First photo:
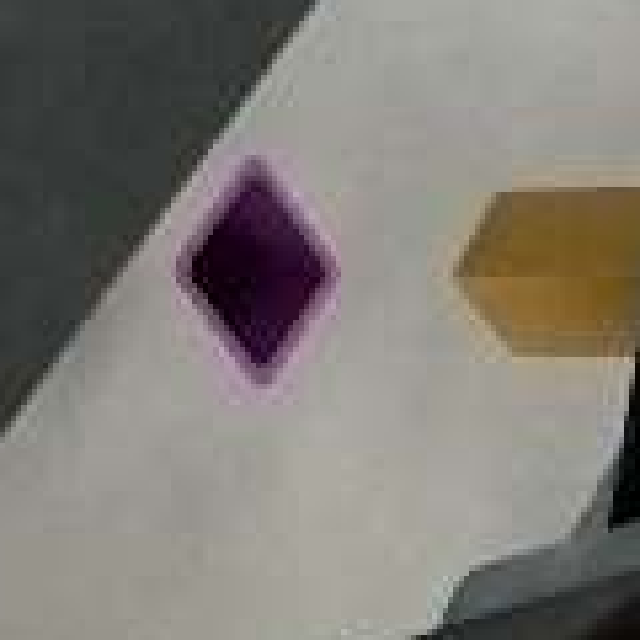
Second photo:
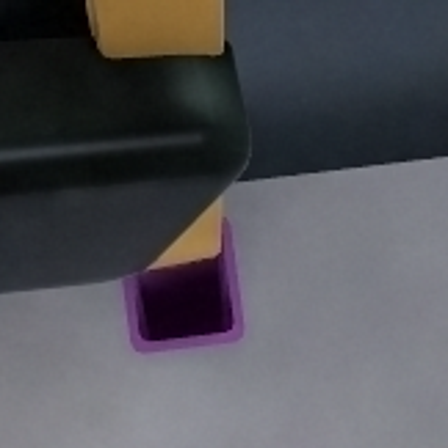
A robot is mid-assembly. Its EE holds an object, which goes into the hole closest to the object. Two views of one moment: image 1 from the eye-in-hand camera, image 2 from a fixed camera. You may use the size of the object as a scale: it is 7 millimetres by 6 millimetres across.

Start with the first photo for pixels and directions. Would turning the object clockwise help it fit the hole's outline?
Yes.
